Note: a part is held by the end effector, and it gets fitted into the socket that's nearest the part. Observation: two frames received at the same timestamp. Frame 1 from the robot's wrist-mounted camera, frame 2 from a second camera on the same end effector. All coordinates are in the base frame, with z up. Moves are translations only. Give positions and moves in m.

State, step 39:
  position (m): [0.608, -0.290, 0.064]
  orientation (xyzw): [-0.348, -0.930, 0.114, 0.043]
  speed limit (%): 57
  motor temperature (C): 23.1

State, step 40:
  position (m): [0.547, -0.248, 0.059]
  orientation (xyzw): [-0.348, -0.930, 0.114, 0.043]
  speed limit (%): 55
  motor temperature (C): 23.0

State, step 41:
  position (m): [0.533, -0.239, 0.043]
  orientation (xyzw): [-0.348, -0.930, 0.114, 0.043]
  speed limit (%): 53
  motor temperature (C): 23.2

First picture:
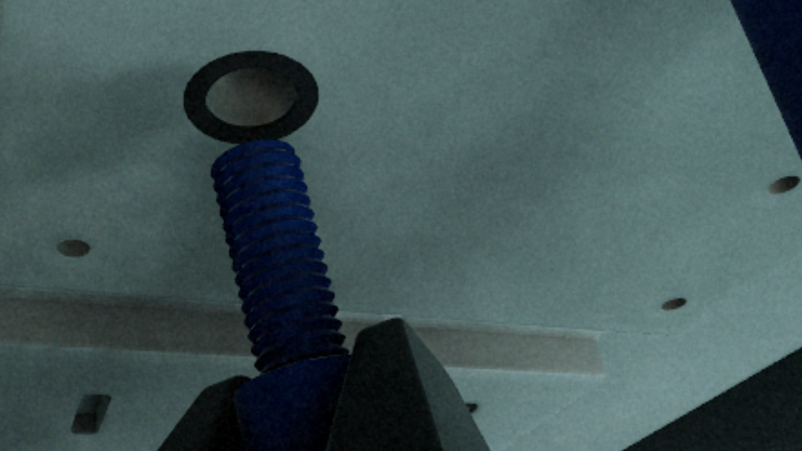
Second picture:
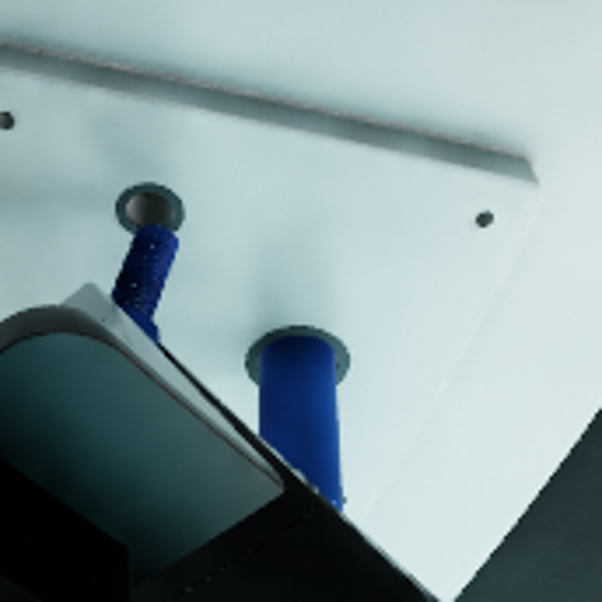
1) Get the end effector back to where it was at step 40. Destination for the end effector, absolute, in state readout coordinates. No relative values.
[0.547, -0.248, 0.059]

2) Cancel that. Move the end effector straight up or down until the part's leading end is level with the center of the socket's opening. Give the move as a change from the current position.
[0.000, 0.000, -0.009]
